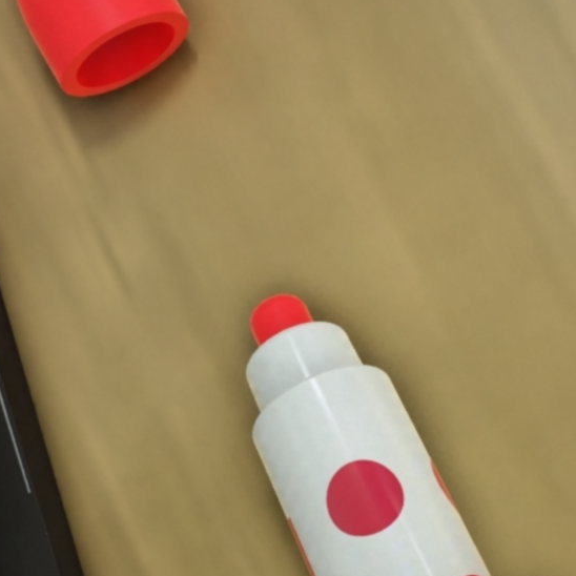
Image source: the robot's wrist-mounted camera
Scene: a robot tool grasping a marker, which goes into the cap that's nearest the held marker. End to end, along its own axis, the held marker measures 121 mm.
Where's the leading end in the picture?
(273, 306)
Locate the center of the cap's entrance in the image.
(126, 55)
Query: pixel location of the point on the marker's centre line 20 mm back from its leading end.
(338, 444)
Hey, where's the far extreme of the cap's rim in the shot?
(136, 73)
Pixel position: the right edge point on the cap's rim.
(174, 28)
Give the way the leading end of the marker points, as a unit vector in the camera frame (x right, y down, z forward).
[-0.40, -0.78, 0.47]
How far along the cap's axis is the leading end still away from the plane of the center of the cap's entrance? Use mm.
35.7 mm
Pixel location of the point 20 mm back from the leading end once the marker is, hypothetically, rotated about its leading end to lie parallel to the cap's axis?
(357, 451)
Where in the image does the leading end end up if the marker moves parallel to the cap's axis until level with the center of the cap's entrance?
(125, 54)
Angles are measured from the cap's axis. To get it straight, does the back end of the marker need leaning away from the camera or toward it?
Away from the camera
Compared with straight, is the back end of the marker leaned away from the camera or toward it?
Toward the camera
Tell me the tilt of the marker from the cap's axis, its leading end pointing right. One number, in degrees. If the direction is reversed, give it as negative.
4
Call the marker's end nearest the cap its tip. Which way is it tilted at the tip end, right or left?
right
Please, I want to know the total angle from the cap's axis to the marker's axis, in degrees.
24
